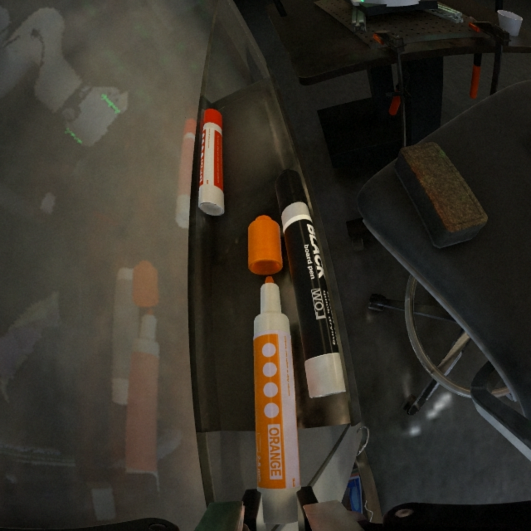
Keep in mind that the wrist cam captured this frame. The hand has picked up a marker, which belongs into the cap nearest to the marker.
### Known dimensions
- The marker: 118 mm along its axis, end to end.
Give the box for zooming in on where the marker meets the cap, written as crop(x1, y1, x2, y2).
crop(220, 250, 320, 350)
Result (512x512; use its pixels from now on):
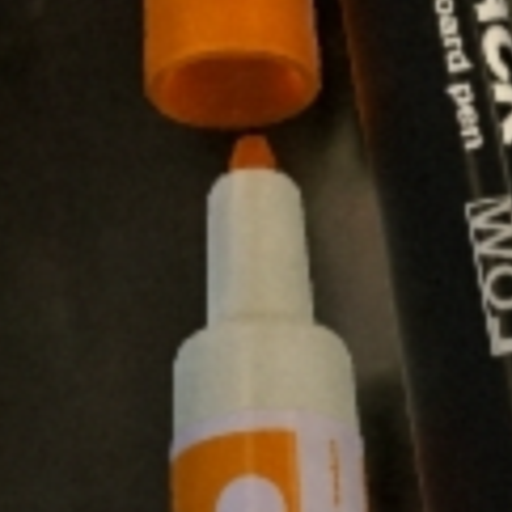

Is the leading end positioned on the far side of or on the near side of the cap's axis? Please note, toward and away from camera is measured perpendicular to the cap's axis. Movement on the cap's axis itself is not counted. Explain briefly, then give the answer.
Leading end at (251, 139), cap at (232, 90)
Gap along the axis ≈ 3.2 mm
Pushed straight in, it lands at (250, 112)
Its miss has a component of 21.8 px to the far side
Scale that way ≈ 4.42 px/mm
Offset = 21.8 / 4.42 = 4.9 mm
So: Far side

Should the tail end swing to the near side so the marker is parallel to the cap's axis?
No
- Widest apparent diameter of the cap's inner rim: 136 px
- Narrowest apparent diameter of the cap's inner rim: 64 px
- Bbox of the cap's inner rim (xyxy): [165, 57, 300, 121]
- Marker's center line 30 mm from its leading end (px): (260, 402)
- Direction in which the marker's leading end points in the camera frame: [-0.02, -0.78, 0.62]
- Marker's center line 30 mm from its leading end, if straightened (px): (260, 421)
